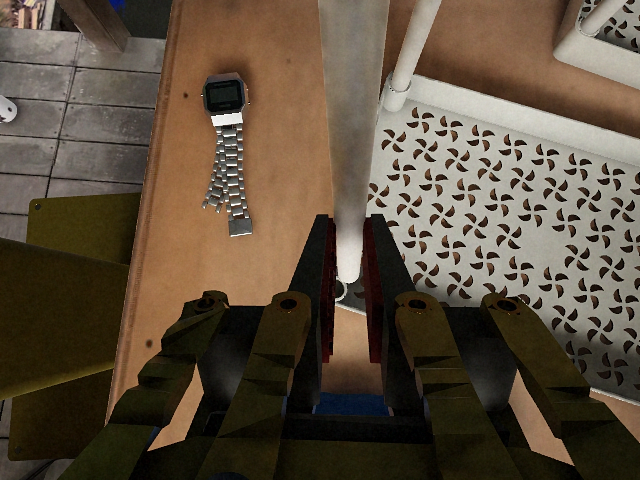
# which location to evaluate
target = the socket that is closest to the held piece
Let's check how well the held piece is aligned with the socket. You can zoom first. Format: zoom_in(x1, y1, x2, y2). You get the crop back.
zoom_in(310, 230, 410, 330)
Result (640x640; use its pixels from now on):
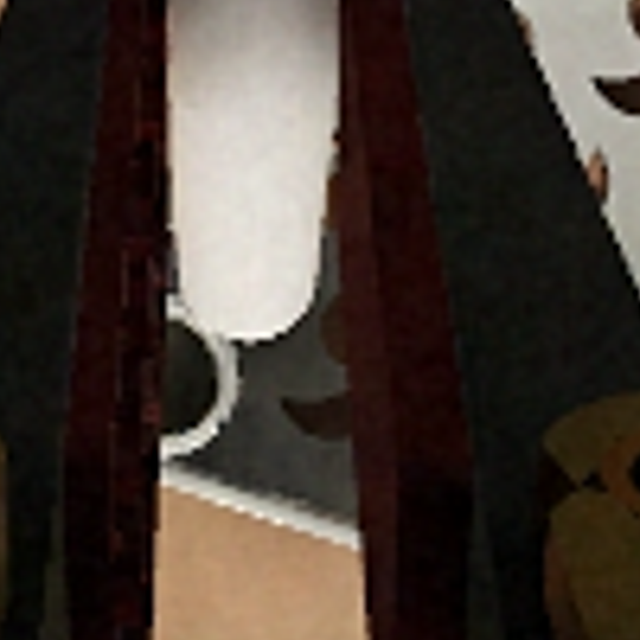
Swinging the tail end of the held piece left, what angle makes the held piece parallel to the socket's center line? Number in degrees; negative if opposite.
-4
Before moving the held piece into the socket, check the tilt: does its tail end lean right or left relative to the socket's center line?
Left
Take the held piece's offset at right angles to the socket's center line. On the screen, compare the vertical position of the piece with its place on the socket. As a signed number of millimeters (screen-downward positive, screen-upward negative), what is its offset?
-8 mm
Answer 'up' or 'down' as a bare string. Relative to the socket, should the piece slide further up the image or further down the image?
down
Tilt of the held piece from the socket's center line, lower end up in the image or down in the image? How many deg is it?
Down, 12°
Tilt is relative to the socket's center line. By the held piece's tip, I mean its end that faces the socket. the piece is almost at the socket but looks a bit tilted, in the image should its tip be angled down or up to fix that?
its tip should be angled up.
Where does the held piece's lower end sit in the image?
(247, 275)
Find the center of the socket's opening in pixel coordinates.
(157, 372)
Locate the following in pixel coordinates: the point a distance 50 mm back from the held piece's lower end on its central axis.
(251, 62)
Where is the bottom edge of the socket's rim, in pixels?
(157, 437)
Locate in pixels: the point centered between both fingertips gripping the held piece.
(253, 88)
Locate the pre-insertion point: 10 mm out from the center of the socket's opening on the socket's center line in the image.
(161, 367)
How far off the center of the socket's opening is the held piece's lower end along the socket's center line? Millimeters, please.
Can't tell exactly when looking along the axis: about 11 to 35 mm. A look from the side would help.
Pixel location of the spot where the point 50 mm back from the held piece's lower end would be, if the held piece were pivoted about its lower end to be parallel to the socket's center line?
(302, 208)
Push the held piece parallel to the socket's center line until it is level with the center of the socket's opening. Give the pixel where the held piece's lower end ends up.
(231, 294)
